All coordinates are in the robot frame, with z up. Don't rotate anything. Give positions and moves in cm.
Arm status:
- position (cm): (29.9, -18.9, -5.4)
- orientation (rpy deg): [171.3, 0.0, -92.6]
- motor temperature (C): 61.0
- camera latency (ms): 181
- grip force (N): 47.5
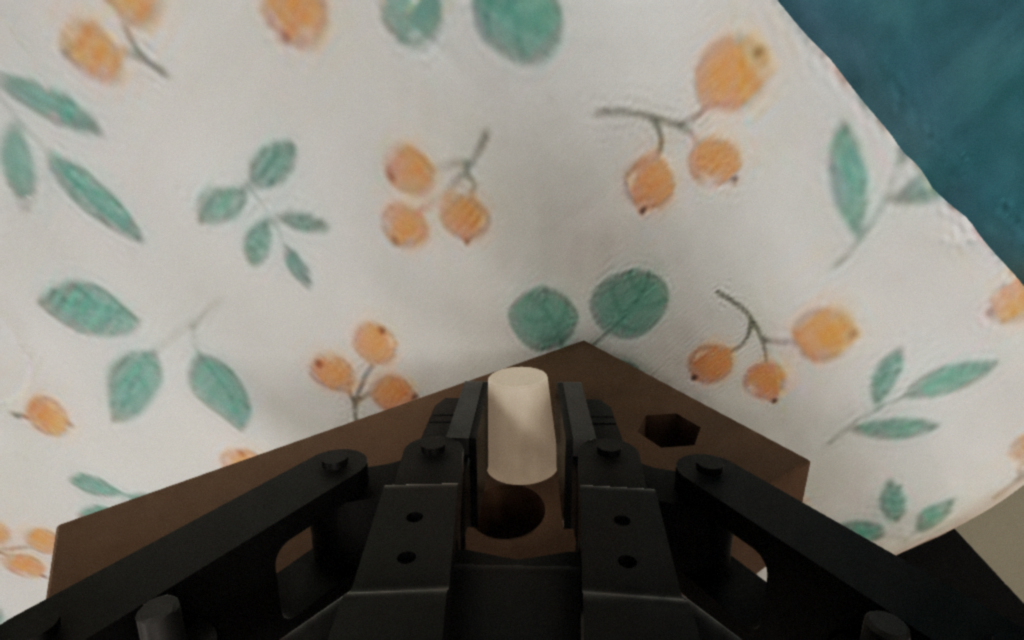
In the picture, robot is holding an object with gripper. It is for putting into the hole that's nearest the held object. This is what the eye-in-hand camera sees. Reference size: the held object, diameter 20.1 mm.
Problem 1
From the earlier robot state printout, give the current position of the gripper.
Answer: (29.9, -18.9, -5.4)
